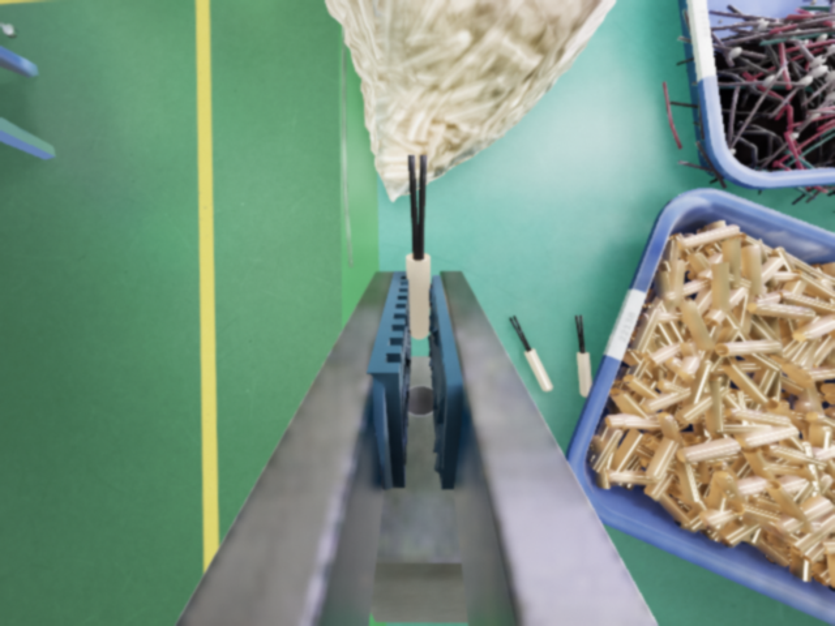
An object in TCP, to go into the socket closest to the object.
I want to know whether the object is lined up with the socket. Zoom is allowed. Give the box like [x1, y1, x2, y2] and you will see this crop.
[310, 230, 570, 490]
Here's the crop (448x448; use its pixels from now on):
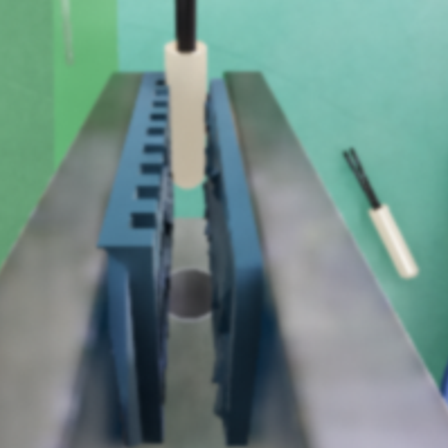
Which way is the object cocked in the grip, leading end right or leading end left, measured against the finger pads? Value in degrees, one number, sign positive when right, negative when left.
0
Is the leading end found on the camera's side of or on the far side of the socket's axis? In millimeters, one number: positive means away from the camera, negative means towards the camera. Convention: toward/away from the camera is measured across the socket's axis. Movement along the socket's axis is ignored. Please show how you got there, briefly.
Leading end at (187, 181), socket at (189, 292)
Gap along the axis ≈ 23.2 mm
Pushed straight in, it lands at (190, 280)
Its miss has a component of 12.0 px away from the camera
Scale that way ≈ 4.2 px/mm
Offset = 12.0 / 4.2 = 2.9 mm
Answer: 2.9
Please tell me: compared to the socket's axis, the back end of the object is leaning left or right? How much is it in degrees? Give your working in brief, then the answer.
Leading end at (187, 181)
20 mm back along its center line: (186, 67)
If it were straight, that would be at (183, 66)
The difference has a component of 2.9 px right
At about 7.15 px/mm, that's 2.9 / 7.15 = 0.4 mm
Its back end leans asin(0.4 / 20) = 1° that way, so its leading end points left
Answer: Right, 1°
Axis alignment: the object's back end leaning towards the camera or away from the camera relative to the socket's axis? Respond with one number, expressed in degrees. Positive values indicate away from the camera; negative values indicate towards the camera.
-1
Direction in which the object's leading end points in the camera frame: [0.01, 0.85, 0.53]
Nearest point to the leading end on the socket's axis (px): (186, 192)
